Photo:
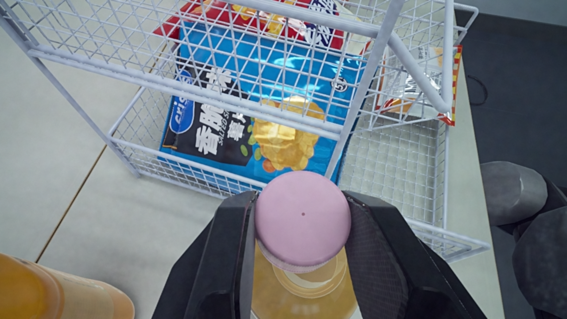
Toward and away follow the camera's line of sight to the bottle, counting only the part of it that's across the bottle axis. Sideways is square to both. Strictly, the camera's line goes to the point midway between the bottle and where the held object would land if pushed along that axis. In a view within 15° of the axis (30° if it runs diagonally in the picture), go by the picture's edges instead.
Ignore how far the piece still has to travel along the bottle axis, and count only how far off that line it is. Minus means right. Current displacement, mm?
8 mm
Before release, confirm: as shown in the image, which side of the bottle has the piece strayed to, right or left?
Left
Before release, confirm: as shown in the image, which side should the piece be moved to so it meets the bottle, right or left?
Right
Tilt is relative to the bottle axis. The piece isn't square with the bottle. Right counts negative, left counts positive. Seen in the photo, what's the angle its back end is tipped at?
-2°
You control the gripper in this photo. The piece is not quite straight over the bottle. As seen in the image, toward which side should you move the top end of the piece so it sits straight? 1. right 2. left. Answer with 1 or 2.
2
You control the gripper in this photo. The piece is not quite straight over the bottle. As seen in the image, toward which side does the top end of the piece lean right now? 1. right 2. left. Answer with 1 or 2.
1
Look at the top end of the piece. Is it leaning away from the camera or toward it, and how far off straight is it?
Toward the camera, 3 degrees
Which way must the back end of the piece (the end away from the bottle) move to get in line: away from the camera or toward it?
Away from the camera
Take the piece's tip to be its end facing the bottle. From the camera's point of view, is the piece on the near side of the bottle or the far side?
The far side.
